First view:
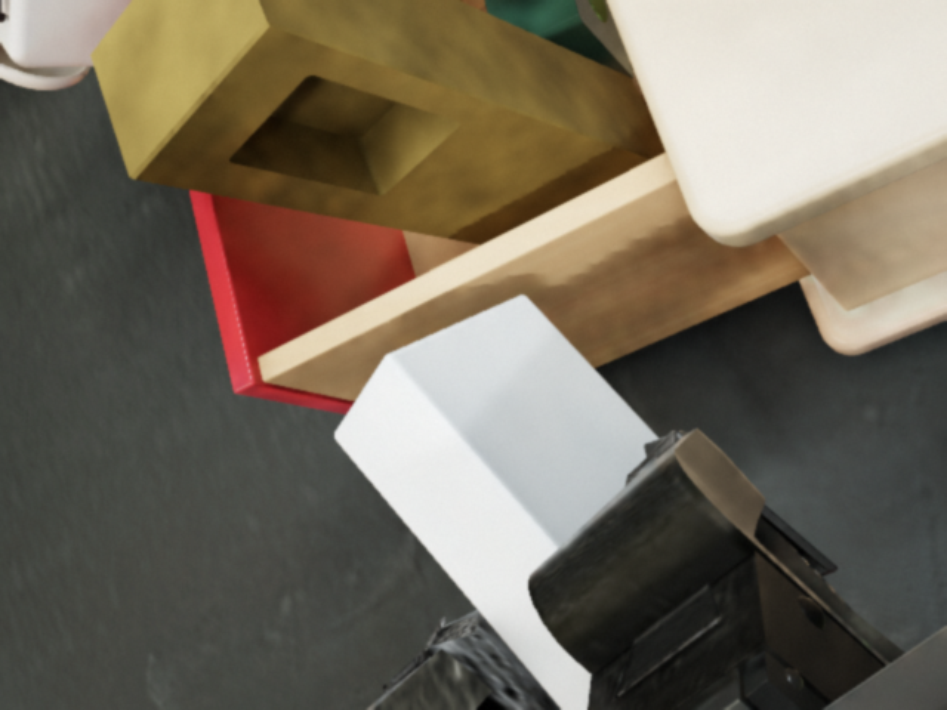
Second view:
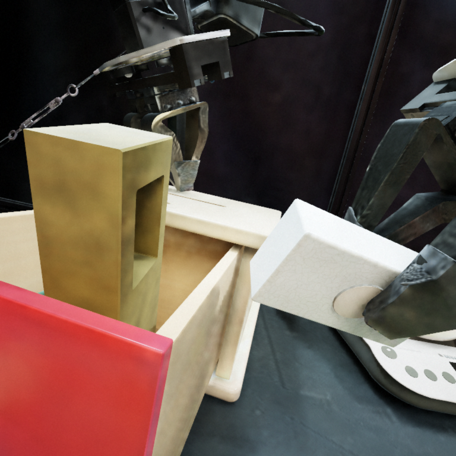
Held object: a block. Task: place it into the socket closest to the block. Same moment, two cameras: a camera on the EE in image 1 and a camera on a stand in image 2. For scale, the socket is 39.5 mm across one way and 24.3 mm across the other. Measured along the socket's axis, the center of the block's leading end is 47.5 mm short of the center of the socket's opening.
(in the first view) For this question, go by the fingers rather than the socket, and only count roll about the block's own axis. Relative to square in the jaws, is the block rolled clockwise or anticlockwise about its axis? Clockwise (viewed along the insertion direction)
Anticlockwise
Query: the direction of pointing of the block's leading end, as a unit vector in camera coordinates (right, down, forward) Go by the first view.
[-0.65, -0.72, 0.24]
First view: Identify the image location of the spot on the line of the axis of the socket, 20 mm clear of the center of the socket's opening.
[386, 230]
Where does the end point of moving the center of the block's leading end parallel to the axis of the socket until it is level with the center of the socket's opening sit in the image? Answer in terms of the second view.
[150, 221]
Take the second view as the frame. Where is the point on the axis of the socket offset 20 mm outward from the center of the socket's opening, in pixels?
[199, 242]
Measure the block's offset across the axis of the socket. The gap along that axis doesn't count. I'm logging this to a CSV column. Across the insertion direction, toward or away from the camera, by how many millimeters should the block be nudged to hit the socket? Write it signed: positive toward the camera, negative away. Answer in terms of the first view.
-3.4
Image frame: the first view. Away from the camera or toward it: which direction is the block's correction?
Away from the camera.
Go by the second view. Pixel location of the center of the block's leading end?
[272, 249]
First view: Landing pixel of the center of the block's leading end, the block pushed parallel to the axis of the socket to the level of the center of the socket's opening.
[338, 134]
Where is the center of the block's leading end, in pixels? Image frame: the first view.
[430, 361]
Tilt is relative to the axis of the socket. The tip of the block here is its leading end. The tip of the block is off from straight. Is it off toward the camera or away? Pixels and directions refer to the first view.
toward
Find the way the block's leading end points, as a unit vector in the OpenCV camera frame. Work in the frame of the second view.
[-0.91, -0.36, -0.23]
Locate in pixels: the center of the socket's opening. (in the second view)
[148, 231]
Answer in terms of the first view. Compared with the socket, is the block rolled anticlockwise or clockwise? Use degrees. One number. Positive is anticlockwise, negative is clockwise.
11.2
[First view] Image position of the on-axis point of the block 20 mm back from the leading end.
[509, 450]
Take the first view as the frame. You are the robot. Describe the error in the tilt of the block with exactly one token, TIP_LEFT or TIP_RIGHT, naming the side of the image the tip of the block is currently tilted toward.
TIP_LEFT
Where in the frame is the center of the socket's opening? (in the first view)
[349, 141]
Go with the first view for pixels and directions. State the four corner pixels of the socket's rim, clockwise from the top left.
[309, 73], [463, 122], [382, 196], [226, 161]
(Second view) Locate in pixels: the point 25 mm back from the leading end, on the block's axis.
[327, 271]
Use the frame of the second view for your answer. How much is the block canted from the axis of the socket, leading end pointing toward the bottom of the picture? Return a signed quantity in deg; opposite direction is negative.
-7.4
